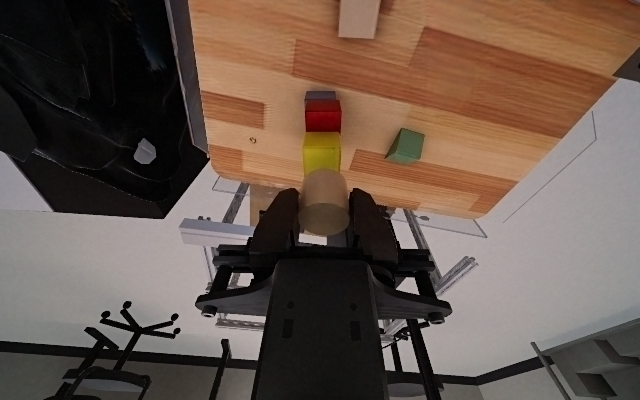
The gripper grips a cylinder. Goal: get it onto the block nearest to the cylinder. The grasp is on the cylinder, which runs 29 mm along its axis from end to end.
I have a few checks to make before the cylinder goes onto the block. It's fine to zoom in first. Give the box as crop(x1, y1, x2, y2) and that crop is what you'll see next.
crop(260, 140, 390, 270)
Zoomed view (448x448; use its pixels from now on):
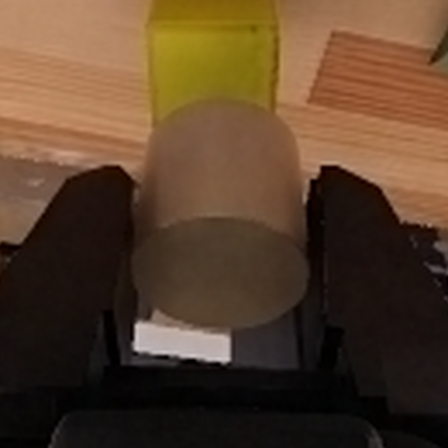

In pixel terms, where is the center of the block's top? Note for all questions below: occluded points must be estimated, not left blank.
(212, 85)

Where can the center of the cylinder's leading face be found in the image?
(222, 158)

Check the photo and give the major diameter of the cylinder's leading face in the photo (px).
155

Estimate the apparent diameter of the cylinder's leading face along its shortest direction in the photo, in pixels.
117

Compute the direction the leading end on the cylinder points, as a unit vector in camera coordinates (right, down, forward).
[0.03, -0.71, 0.71]

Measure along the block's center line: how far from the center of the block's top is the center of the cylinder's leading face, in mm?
32.2 mm

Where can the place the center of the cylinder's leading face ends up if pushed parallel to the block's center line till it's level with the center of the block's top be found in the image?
(222, 70)

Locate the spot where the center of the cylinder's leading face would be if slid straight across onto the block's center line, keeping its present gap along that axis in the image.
(210, 175)

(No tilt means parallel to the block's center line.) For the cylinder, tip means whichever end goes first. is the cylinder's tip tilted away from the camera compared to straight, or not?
no

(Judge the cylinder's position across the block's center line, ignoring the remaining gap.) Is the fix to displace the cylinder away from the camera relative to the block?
Yes

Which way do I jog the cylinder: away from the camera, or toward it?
away

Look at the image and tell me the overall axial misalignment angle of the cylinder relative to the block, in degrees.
4.2
